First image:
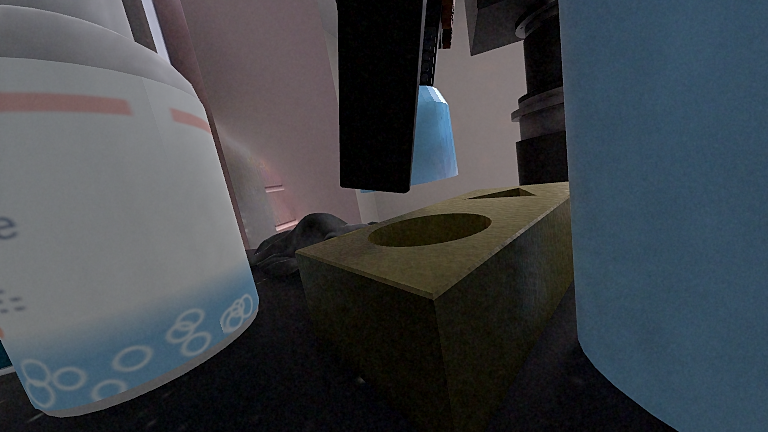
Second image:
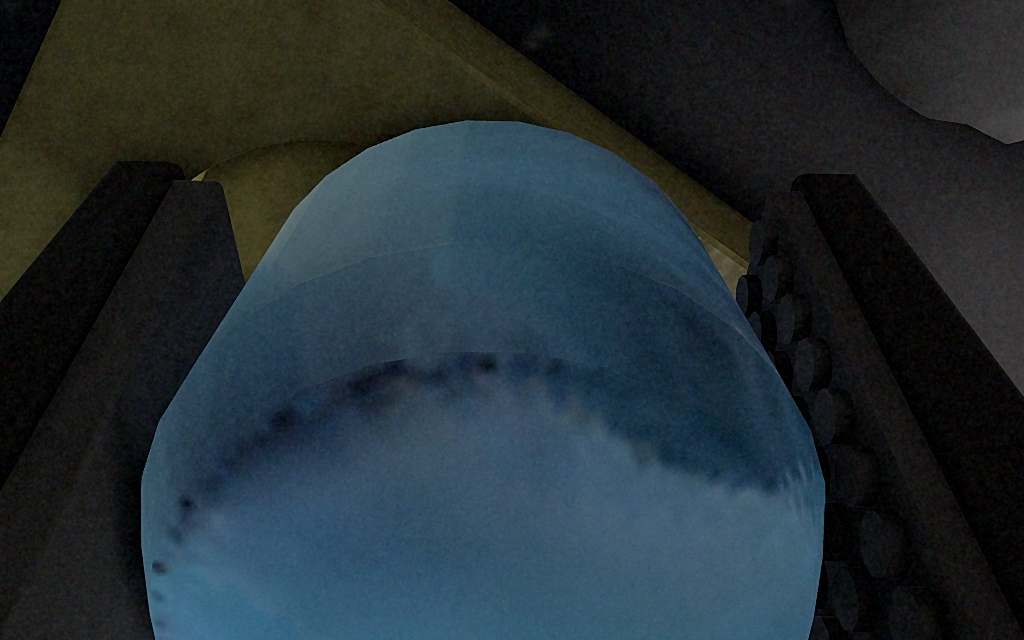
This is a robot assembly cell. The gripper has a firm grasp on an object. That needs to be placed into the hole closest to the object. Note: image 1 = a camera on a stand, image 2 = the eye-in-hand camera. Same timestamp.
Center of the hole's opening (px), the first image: (426, 226)
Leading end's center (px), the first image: (408, 183)
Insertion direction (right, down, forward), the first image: [0.18, 0.97, 0.16]
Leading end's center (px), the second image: (489, 354)
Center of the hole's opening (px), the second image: (336, 337)
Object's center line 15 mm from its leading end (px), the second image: (487, 461)
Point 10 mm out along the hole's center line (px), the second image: (318, 388)
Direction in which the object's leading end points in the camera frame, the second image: [-0.02, -0.44, 0.90]
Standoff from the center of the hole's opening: 15.0 mm
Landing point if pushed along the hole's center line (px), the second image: (488, 281)
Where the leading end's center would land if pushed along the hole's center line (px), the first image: (414, 219)
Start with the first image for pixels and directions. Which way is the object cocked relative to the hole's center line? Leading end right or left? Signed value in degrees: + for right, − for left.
0
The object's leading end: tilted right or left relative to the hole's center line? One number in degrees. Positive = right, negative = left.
0
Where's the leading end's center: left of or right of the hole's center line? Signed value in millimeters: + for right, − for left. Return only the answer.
-4.0
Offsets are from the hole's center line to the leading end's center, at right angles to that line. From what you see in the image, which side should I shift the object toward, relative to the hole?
The right
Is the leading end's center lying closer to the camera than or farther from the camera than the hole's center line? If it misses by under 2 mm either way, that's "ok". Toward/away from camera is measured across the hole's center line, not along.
Farther
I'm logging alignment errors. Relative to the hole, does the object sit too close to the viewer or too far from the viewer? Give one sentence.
It sits too far from the viewer.
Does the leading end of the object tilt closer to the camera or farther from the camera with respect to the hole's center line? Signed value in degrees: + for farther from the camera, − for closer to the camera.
1
